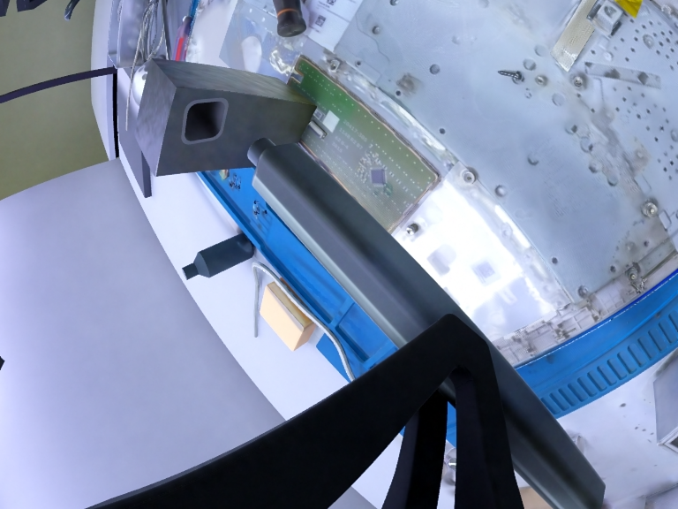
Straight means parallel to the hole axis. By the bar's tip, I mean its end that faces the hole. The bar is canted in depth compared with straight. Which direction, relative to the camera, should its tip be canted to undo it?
Away from the camera
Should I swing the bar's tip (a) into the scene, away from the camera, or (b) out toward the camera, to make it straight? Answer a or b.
a
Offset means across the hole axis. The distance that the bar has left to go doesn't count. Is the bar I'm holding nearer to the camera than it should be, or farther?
It's nearer than it should be.
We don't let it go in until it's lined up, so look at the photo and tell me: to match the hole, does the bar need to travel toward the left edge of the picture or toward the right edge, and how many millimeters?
Toward the left edge, 8 mm
